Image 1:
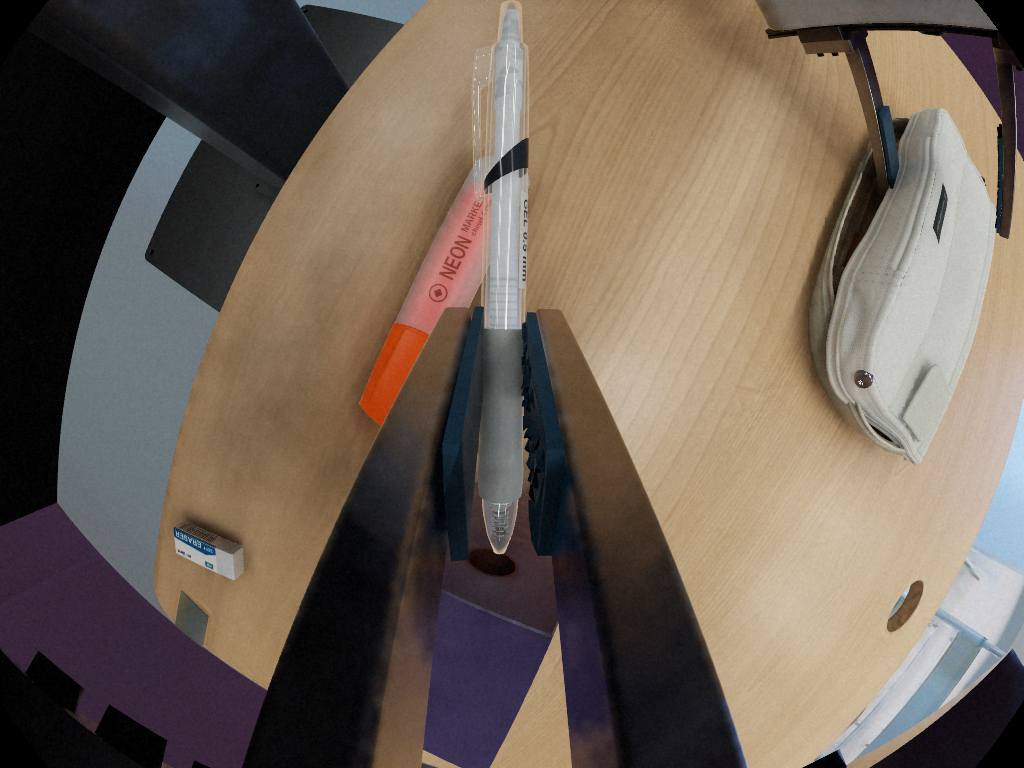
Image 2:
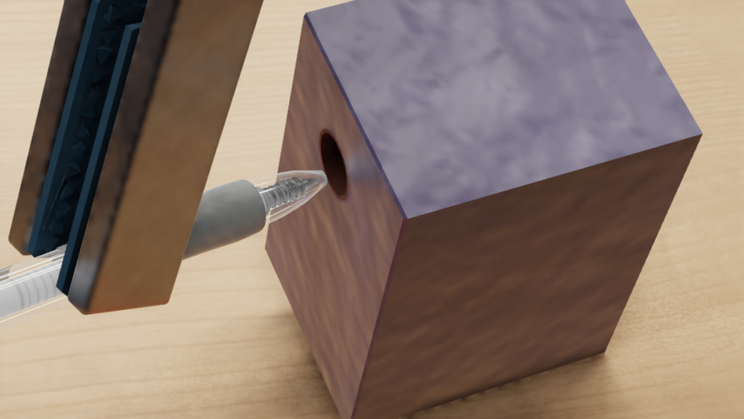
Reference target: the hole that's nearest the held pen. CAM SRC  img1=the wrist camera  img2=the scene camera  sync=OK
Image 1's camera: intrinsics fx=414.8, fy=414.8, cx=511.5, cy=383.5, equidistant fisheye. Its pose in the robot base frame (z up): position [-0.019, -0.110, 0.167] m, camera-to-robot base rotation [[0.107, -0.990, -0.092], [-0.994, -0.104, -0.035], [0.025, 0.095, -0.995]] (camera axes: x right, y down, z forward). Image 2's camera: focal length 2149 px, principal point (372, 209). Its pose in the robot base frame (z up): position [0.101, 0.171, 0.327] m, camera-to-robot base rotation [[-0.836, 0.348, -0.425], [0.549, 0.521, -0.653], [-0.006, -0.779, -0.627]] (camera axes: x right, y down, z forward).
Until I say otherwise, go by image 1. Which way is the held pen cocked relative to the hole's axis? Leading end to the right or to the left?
Right
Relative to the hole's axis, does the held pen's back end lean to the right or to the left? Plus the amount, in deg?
Left, 13°
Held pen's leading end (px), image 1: (499, 550)
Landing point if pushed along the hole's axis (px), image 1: (497, 556)
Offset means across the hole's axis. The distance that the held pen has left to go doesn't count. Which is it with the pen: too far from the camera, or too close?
Too far from the camera, 4 mm.
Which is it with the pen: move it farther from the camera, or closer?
Move it closer to the camera, 4 mm.
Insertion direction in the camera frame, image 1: [-0.26, 0.96, 0.09]
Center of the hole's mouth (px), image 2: (333, 164)
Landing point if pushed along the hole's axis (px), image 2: (330, 175)
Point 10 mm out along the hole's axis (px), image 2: (286, 177)
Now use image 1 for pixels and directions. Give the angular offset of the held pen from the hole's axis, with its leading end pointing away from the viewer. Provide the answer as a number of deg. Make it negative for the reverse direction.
8
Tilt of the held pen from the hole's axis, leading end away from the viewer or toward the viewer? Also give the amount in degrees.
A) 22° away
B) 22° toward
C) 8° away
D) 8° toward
C
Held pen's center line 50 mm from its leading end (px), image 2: (108, 259)
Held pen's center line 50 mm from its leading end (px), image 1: (501, 366)
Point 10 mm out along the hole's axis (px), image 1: (501, 529)
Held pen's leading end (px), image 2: (322, 177)
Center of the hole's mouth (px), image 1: (491, 562)
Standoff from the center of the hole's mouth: 2 mm
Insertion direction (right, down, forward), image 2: [0.91, -0.26, 0.32]
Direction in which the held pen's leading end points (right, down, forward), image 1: [-0.02, 0.98, 0.20]
